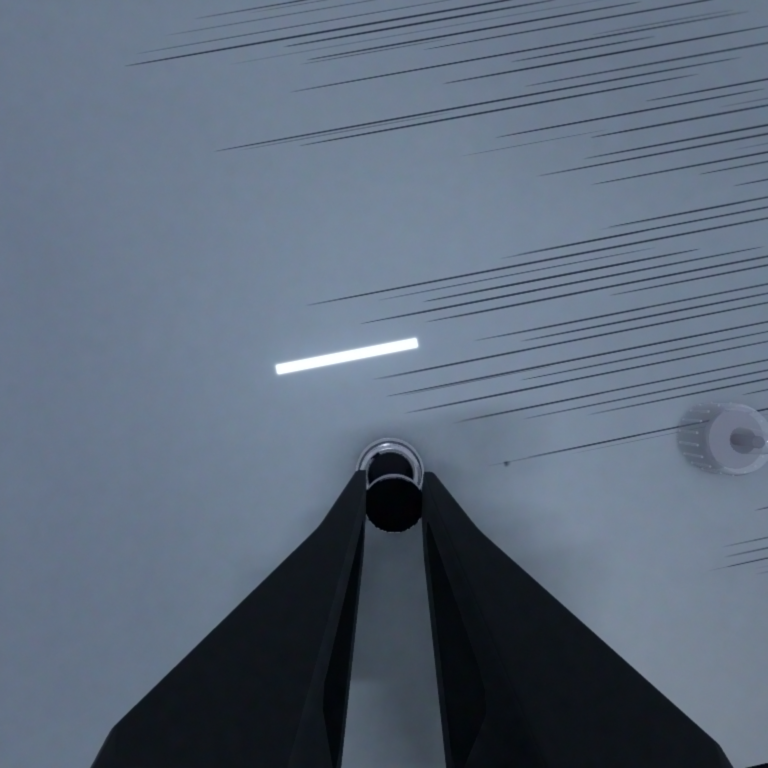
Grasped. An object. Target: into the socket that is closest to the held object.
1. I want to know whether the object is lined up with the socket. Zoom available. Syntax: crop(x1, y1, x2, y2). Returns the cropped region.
crop(310, 440, 470, 600)
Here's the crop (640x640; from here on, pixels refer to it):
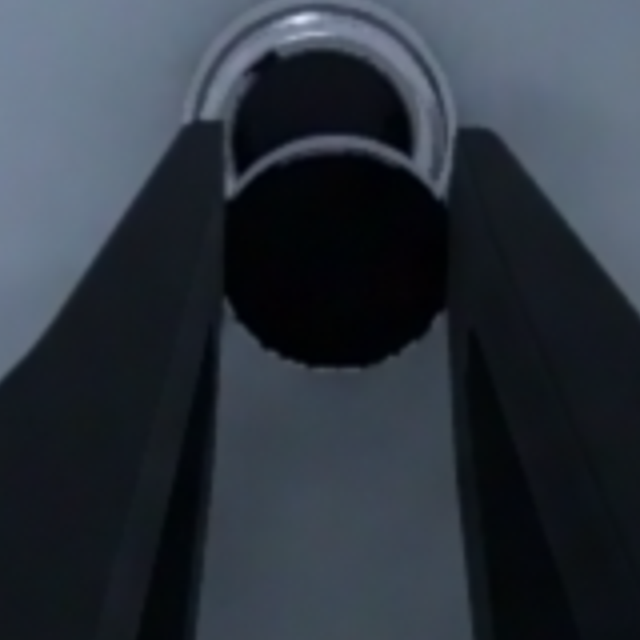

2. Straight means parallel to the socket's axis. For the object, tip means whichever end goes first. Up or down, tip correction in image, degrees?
Down 11°

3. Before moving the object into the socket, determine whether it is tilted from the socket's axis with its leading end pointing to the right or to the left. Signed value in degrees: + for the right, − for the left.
1

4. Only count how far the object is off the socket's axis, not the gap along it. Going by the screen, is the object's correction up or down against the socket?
The correction is up on the screen.

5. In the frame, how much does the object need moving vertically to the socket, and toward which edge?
1.9 mm, toward the top edge
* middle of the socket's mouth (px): (321,144)
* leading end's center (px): (335,242)
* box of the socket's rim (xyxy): [212, 37, 428, 254]
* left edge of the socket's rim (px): (212,145)
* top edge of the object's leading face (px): (335,130)
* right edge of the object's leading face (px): (453,243)
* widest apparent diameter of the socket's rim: 218 px
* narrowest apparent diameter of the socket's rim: 214 px
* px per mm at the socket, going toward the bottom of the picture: 9.7
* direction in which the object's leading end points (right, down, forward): [0.01, -0.16, 0.99]

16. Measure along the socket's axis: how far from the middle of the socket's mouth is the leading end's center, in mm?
Hard to tell when looking along the axis: roughly 20 to 35 mm. A side view would help.
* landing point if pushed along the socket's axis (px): (324,163)
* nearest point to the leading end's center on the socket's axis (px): (331,219)
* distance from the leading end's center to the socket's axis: 2.0 mm
